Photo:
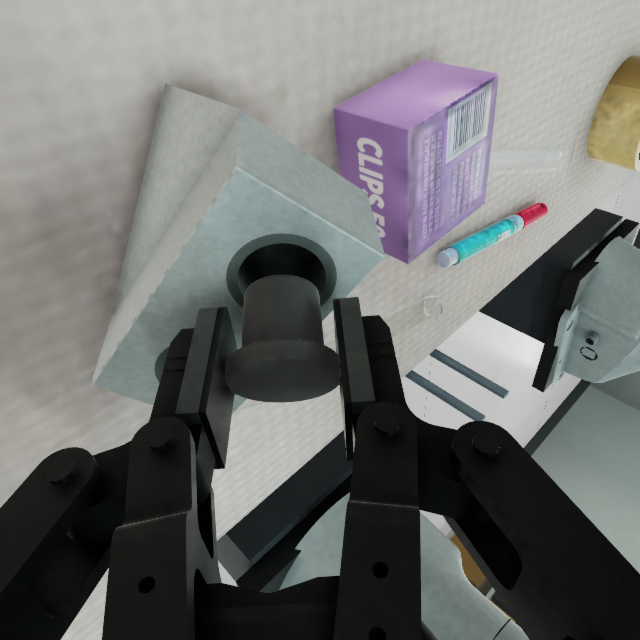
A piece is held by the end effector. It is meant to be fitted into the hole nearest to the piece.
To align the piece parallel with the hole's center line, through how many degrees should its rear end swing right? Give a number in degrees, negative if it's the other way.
1
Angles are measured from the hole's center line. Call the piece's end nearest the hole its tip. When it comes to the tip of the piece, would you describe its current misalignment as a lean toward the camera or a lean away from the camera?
Toward
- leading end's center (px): [281, 293]
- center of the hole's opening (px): [282, 279]
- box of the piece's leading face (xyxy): [244, 272, 318, 311]
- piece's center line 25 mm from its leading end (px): [283, 374]
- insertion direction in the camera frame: [-0.08, -0.68, 0.73]
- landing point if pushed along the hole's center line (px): [281, 279]
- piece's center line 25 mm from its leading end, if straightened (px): [284, 357]
